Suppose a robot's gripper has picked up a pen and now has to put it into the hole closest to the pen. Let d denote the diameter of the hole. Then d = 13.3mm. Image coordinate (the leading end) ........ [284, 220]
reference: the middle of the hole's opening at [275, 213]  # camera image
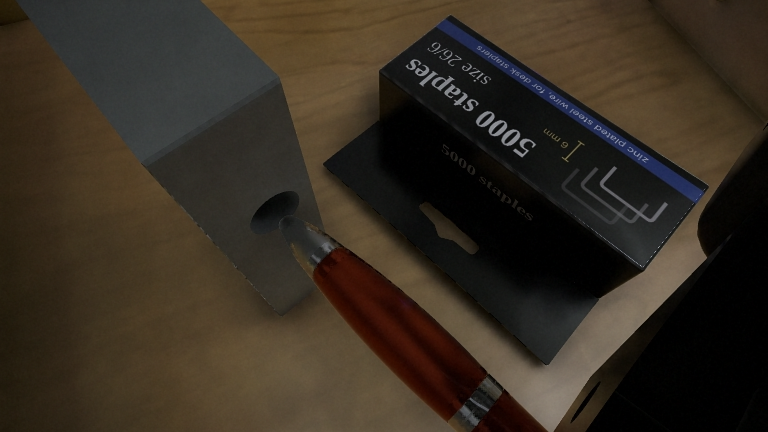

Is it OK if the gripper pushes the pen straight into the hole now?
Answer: No. Swing the pen's tail end 4° left, pivoting on its leading end. Then guide it straight in.

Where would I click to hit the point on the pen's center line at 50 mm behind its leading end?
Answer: [456, 385]

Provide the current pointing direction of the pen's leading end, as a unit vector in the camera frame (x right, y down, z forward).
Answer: [-0.72, -0.61, 0.34]

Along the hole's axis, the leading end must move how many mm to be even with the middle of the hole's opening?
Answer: 2.7 mm

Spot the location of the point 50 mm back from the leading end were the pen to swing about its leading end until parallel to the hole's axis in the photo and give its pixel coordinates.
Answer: [442, 400]

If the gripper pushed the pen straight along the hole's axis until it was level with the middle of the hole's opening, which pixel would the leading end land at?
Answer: [277, 212]
